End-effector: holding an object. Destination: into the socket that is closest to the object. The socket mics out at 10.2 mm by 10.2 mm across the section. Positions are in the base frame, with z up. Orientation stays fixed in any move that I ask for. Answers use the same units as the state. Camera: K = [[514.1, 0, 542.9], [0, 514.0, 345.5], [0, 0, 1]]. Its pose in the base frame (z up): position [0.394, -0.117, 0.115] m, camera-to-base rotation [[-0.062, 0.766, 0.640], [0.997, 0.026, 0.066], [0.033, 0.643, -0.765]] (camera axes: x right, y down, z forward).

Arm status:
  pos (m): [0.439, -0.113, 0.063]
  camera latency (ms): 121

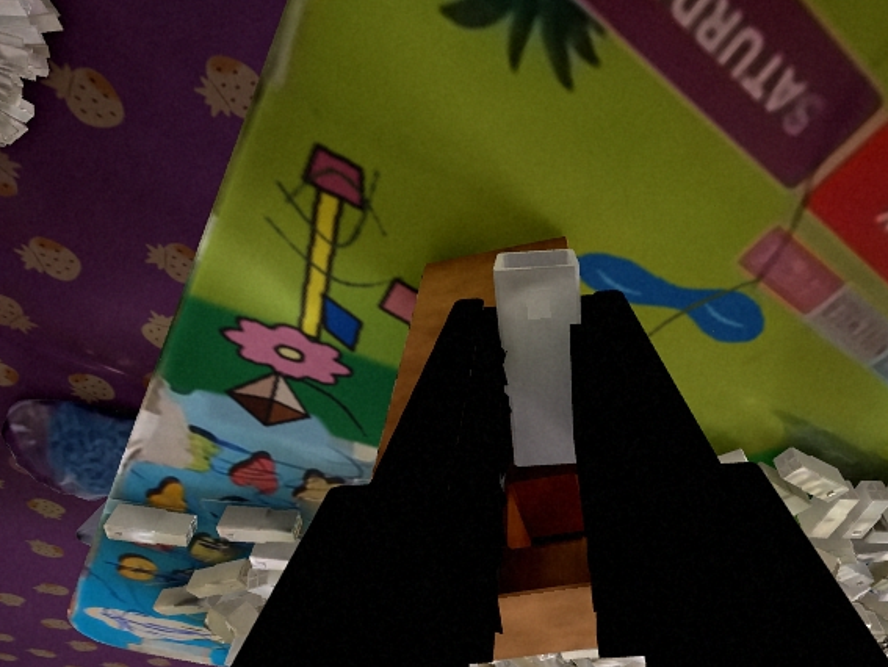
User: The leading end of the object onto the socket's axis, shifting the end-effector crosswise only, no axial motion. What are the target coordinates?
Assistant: [0.439, -0.115, 0.069]
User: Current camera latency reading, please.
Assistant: 121 ms
